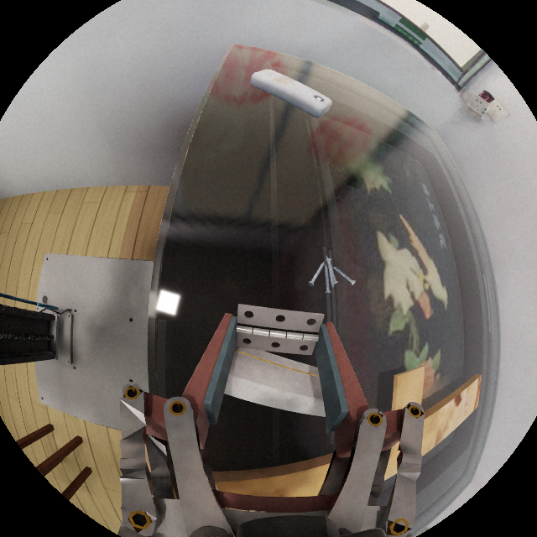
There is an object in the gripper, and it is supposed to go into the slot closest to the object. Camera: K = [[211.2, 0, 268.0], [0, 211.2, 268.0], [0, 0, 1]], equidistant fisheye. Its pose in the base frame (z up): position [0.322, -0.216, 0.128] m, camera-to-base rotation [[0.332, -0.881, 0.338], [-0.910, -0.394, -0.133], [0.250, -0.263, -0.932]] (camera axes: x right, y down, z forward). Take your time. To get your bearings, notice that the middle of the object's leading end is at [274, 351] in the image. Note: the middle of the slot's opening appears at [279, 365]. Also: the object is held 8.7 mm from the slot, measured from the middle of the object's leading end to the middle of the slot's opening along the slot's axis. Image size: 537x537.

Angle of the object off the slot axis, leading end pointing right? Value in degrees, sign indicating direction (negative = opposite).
13
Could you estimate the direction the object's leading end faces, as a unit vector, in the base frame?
[-0.71, -0.31, -0.63]
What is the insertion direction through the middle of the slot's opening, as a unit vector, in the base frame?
[-0.85, 0.00, -0.53]
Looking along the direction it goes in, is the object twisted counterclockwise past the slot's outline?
No.
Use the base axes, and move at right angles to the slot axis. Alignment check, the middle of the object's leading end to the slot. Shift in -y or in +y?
-y
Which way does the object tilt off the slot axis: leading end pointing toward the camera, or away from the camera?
Away
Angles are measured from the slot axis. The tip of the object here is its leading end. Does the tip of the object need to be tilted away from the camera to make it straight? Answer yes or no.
no
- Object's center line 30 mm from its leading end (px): [281, 314]
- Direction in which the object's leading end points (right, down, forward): [-0.11, 0.91, 0.39]
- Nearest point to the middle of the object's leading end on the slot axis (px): [285, 355]
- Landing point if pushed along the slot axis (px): [268, 360]
